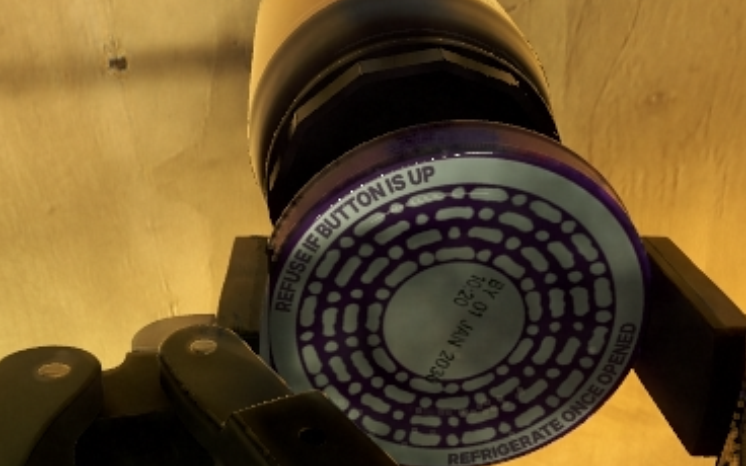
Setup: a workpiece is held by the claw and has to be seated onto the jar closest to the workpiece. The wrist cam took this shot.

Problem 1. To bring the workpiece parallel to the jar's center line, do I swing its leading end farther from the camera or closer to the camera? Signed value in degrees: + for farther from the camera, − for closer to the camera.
-1
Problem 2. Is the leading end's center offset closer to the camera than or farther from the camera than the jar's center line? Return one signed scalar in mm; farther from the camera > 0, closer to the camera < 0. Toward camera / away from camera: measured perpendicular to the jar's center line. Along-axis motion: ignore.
4.9
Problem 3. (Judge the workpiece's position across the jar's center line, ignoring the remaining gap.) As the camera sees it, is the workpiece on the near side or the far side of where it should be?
the far side
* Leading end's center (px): (446, 297)
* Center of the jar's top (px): (418, 204)
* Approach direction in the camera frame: [-0.01, -0.50, 0.87]
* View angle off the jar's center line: 29 degrees
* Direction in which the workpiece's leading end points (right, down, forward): [0.00, -0.49, 0.87]
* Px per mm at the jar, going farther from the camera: 4.4
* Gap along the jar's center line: 27.1 mm
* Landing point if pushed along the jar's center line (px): (425, 224)
